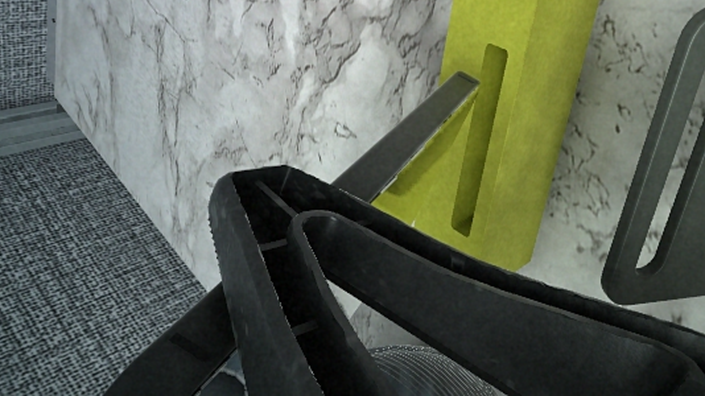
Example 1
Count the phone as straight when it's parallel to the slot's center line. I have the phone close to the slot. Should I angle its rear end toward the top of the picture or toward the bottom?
Top
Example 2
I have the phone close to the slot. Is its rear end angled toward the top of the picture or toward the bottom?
Bottom
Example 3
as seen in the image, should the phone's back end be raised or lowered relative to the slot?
it should be raised.
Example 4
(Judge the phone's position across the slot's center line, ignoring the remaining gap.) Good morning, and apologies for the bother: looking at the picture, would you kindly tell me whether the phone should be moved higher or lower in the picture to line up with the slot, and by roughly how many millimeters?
Lower, by 1 mm
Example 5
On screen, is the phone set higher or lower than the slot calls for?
higher
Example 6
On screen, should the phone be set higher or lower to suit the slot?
lower
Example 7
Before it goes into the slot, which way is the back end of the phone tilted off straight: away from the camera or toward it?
The back end is tilted 19° toward the camera.
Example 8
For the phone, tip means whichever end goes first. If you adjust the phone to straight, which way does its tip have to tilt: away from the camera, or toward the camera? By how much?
Toward the camera, 19 degrees
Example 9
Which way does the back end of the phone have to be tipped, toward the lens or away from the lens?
Away from the lens
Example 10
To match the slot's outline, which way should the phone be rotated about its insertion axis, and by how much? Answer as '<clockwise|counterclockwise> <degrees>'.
counterclockwise 14
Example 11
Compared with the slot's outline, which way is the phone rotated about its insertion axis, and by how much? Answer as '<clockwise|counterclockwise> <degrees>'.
clockwise 14
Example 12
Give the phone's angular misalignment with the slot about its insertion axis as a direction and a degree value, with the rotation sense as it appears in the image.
clockwise 14 deg
